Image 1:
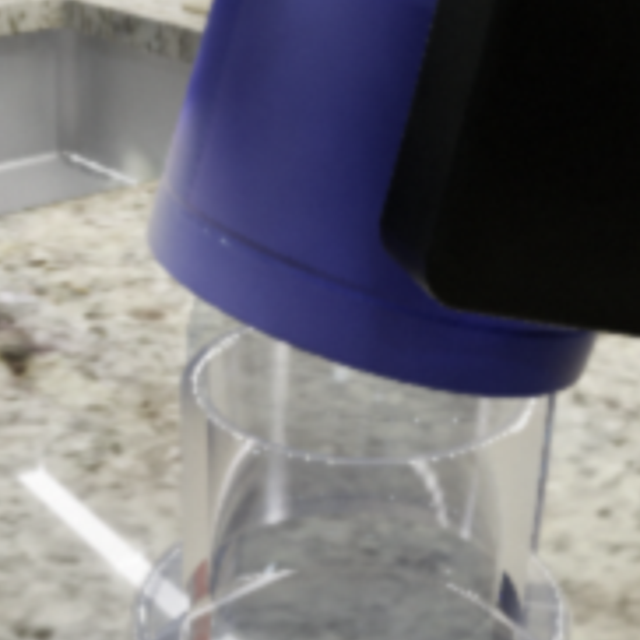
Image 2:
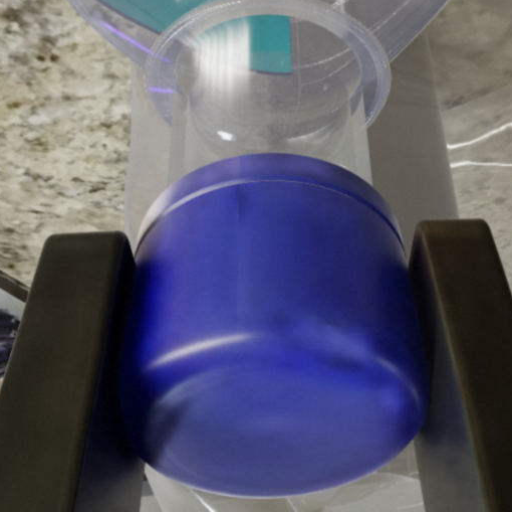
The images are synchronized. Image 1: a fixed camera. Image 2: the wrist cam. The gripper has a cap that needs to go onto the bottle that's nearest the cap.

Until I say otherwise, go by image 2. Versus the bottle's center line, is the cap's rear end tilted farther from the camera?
no
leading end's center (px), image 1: (366, 295)
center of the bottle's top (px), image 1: (365, 379)
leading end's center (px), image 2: (271, 256)
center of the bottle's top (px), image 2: (271, 211)
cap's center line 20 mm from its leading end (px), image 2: (274, 404)
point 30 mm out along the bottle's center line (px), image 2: (275, 469)
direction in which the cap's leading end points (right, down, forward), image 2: [-0.07, -0.68, 0.73]
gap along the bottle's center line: 6.1 mm
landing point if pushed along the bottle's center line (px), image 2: (270, 212)
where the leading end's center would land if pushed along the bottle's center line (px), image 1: (363, 378)
